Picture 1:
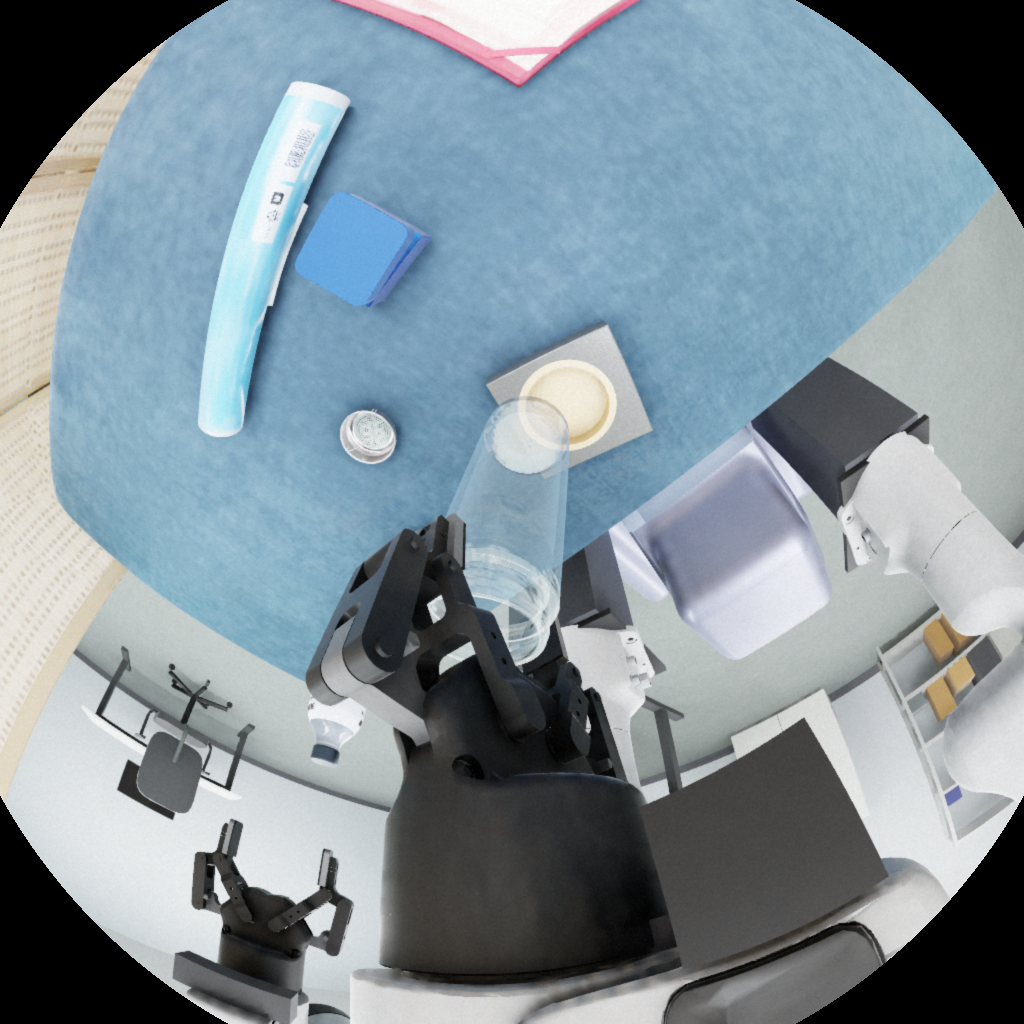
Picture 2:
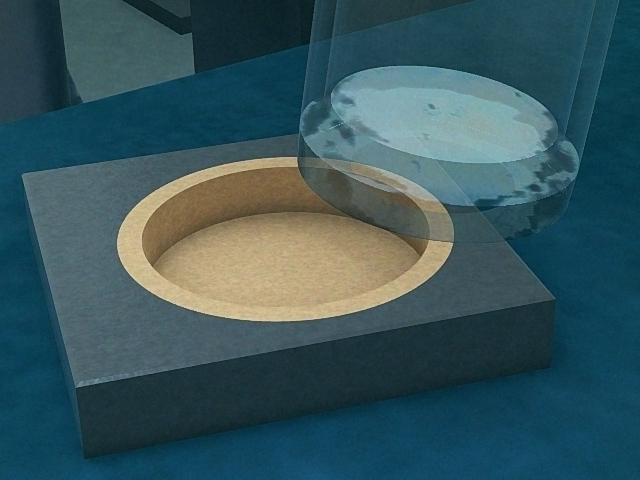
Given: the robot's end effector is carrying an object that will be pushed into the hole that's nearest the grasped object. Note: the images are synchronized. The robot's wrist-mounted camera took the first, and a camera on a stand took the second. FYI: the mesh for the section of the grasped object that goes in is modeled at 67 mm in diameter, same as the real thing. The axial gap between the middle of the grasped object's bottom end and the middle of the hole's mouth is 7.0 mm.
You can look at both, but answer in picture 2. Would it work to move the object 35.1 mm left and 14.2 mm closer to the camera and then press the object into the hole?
No. Swing the object's rear end 8 deg left, pivoting on its leading end. Then make that move, and push it straight in.
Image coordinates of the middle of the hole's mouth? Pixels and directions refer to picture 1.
(567,407)
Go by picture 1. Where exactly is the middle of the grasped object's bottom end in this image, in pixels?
(527,433)
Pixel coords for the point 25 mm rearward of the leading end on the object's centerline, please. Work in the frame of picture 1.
(524,449)
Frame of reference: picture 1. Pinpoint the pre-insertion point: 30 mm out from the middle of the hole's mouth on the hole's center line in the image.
(572,423)
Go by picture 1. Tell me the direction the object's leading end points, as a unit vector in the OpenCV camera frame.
[0.14, -0.62, 0.77]
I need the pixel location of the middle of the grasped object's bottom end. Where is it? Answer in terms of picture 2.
(432,175)
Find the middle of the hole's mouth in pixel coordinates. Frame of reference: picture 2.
(285,230)
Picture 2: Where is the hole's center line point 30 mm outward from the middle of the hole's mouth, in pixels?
(281,114)
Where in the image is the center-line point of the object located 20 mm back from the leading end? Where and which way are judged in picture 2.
(446,100)
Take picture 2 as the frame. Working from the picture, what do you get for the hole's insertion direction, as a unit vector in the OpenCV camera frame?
[0.02, 0.87, 0.49]
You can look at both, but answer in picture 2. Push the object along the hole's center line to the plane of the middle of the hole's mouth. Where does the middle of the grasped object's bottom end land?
(432,201)
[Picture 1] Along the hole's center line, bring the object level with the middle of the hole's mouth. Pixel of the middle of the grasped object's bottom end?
(527,430)
